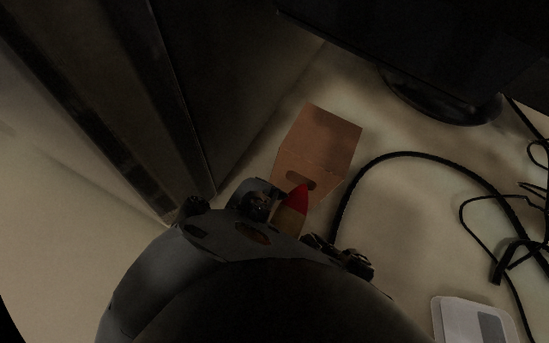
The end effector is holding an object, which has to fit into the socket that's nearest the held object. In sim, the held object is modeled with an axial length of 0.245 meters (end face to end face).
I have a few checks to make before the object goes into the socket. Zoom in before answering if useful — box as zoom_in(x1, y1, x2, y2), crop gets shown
zoom_in(280, 140, 400, 260)
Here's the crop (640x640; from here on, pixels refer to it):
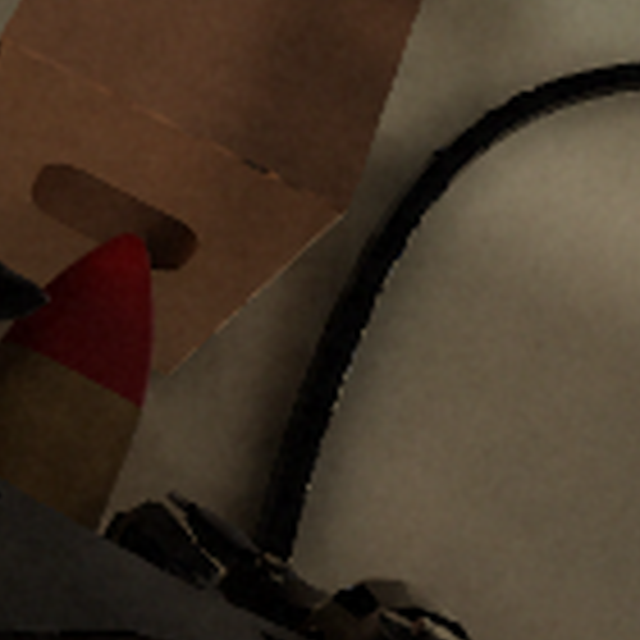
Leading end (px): [133, 237]
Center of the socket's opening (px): [112, 219]
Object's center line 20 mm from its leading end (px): [80, 351]
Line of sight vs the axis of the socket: 61 degrees
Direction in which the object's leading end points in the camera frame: [0.44, -0.81, 0.37]
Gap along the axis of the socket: 10.2 mm
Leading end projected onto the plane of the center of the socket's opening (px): [157, 186]
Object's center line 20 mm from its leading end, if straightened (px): [83, 347]
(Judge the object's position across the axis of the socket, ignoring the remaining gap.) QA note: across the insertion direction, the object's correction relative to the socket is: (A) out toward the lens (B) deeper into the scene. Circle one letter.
B
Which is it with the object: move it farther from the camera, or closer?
Move it farther from the camera, 15.8 mm.
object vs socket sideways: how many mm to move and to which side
4.4 mm, left
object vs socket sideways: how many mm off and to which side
4.4 mm, right
